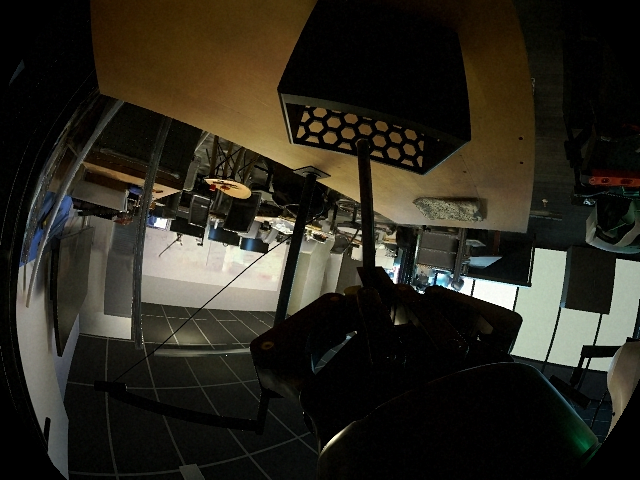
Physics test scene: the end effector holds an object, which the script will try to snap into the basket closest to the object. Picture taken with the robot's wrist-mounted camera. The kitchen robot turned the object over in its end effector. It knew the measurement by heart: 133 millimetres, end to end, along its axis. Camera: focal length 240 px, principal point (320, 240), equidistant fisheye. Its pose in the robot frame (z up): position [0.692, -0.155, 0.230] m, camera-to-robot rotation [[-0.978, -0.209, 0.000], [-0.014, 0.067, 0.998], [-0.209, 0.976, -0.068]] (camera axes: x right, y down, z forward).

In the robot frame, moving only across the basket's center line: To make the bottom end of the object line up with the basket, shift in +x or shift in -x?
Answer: -x
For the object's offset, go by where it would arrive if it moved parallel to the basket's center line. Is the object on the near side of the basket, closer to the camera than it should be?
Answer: Yes
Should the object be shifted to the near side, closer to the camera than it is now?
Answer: No
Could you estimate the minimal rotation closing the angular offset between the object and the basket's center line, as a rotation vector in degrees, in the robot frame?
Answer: [3, 14, 0]
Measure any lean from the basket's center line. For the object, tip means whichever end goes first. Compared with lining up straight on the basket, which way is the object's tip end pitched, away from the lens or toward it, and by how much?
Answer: Toward the lens, 4°
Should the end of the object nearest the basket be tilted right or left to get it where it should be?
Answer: right
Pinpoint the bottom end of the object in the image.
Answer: (362, 141)
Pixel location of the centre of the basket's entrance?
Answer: (367, 141)
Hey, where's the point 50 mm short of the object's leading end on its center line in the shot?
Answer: (366, 204)
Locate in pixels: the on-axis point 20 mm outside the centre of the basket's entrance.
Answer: (363, 163)
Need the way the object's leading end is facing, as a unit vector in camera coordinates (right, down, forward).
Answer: [-0.03, -1.00, 0.02]
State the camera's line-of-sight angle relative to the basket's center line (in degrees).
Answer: 61°
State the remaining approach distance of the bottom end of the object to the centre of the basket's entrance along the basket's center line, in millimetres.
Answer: 2 mm
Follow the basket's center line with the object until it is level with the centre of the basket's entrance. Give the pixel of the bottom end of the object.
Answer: (362, 138)
